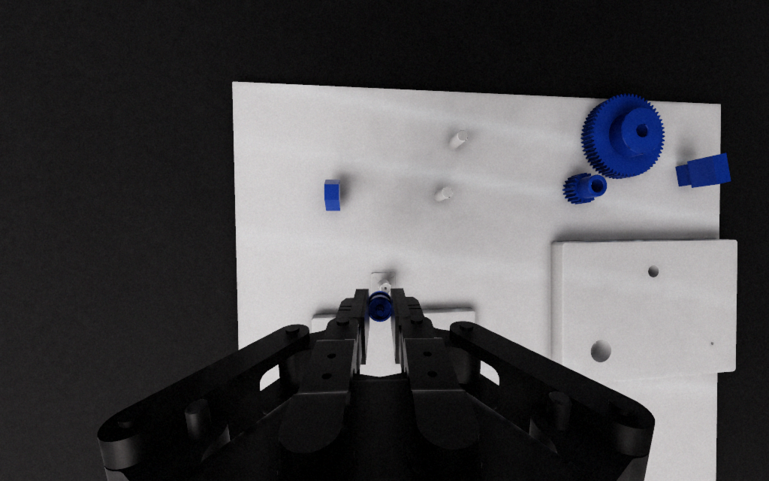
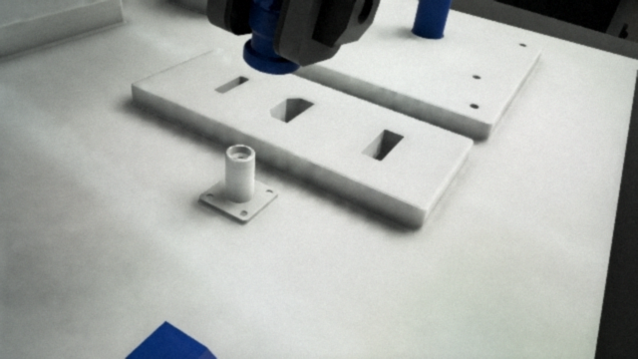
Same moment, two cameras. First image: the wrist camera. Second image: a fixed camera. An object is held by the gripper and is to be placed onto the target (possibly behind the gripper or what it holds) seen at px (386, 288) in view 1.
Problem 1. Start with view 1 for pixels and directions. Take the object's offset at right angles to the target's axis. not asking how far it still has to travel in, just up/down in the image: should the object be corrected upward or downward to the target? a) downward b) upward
b
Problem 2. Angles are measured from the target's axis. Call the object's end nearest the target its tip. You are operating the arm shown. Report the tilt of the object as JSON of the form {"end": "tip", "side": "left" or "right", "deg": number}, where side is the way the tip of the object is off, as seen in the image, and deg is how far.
{"end": "tip", "side": "right", "deg": 6}
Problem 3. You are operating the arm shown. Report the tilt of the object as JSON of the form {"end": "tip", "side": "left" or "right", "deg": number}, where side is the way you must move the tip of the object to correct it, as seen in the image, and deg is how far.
{"end": "tip", "side": "left", "deg": 6}
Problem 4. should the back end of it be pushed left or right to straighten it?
right
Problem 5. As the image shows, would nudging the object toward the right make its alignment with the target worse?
No
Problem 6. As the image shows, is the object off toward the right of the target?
No
